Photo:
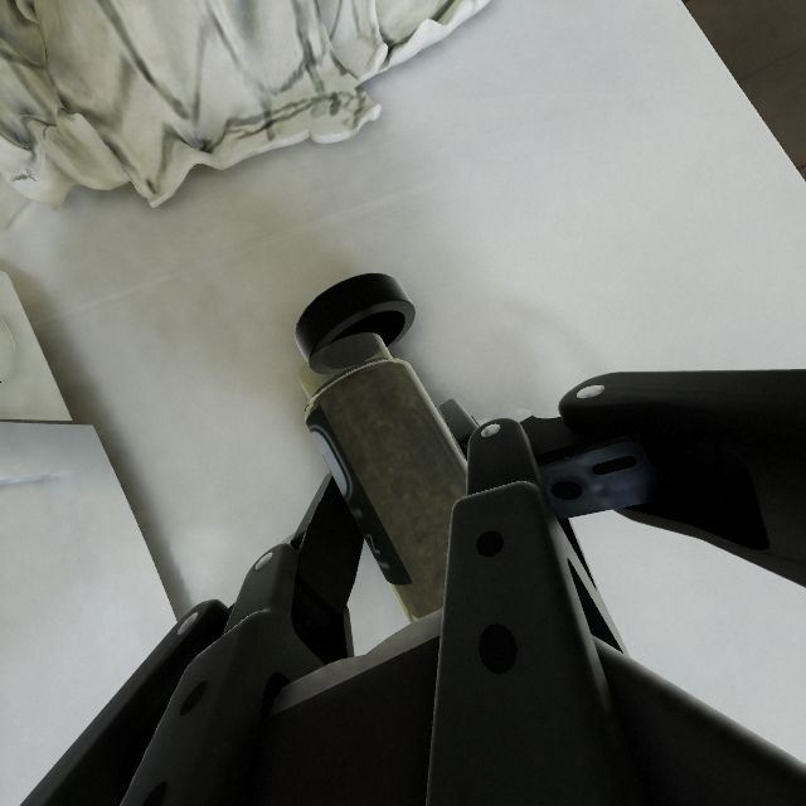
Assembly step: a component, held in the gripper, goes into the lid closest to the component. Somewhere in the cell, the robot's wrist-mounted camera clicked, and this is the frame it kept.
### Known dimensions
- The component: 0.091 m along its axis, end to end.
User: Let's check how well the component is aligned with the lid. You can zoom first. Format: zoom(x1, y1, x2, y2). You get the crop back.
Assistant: zoom(120, 200, 480, 560)
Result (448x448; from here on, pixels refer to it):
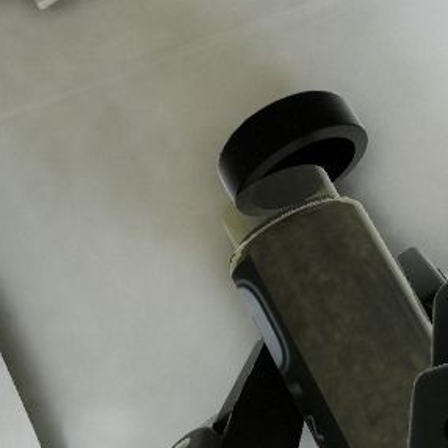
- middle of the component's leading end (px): (276, 199)
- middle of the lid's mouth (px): (305, 176)
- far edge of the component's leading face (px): (287, 213)
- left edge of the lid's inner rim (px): (254, 205)
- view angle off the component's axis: 69°
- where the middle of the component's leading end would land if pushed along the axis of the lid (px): (275, 197)
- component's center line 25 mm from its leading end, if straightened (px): (316, 268)
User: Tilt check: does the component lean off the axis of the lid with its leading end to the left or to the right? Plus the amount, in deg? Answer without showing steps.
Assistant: right, 1°
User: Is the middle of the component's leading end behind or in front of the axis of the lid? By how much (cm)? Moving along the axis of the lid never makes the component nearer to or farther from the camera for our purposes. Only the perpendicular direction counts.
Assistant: behind, 0.3 cm
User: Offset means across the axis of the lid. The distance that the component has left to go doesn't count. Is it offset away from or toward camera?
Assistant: Away
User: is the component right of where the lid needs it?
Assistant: no
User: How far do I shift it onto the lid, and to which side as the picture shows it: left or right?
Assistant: 11 mm to the right
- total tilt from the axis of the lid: 1°
